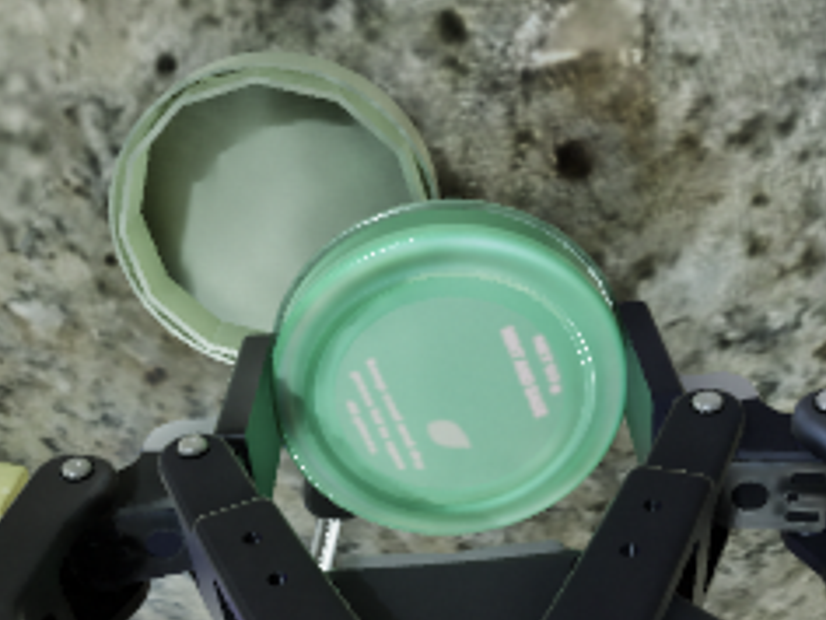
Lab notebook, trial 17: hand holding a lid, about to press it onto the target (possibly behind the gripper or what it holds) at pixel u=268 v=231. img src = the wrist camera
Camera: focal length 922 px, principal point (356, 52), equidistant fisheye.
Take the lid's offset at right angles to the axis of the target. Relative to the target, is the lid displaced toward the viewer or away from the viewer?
Away from the viewer
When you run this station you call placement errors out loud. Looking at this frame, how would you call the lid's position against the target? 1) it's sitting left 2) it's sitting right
2
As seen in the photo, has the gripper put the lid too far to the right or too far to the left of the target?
It has put it too far to the right.
